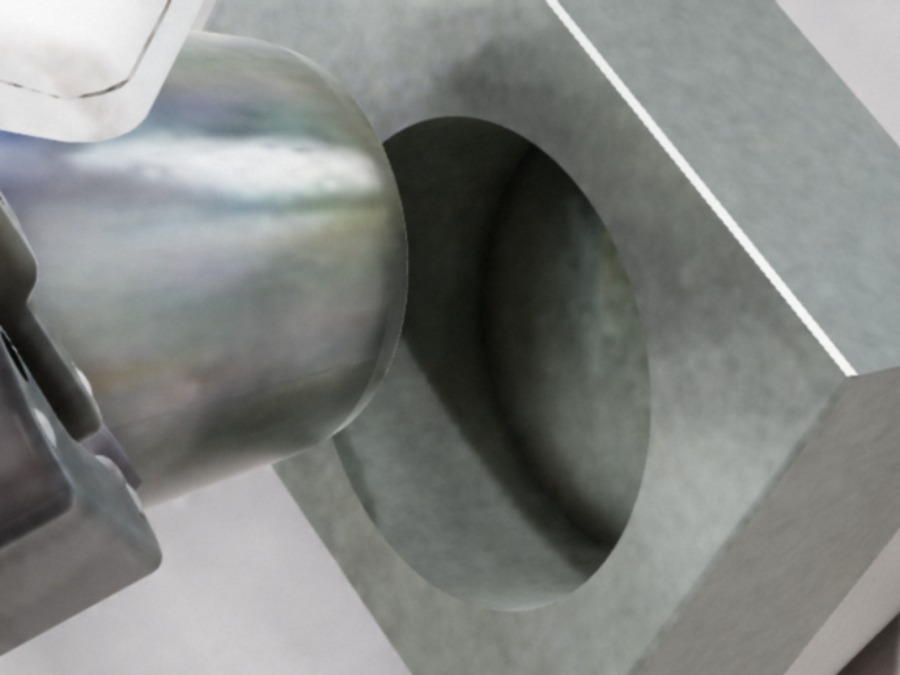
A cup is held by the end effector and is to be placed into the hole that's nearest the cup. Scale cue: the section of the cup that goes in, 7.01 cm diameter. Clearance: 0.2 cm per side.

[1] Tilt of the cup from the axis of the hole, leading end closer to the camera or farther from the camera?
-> Farther

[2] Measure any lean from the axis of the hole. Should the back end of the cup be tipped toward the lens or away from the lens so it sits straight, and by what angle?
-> Away from the lens, 3°

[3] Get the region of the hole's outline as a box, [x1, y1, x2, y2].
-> [314, 116, 649, 610]

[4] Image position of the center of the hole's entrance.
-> (472, 365)

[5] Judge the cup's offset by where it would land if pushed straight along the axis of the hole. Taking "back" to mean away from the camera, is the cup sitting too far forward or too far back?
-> too far back

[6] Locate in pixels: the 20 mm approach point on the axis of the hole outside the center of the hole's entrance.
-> (369, 386)

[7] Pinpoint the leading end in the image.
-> (271, 246)

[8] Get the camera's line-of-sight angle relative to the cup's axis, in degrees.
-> 49°

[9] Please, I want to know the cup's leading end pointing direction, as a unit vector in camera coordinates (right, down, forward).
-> [0.70, -0.12, 0.70]

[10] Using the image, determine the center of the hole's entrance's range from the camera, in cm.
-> 43.2 cm

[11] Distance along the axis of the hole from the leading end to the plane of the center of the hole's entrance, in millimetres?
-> 21.9 mm

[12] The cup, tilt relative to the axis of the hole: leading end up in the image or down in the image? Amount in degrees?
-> Down, 1°

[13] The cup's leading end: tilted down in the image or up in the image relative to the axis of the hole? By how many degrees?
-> Down, 1°

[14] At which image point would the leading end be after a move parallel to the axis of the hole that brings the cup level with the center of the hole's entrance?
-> (385, 229)

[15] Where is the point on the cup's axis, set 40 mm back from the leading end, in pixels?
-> (51, 272)

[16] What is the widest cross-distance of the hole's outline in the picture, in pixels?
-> 500 px

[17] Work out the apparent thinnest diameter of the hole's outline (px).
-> 327 px
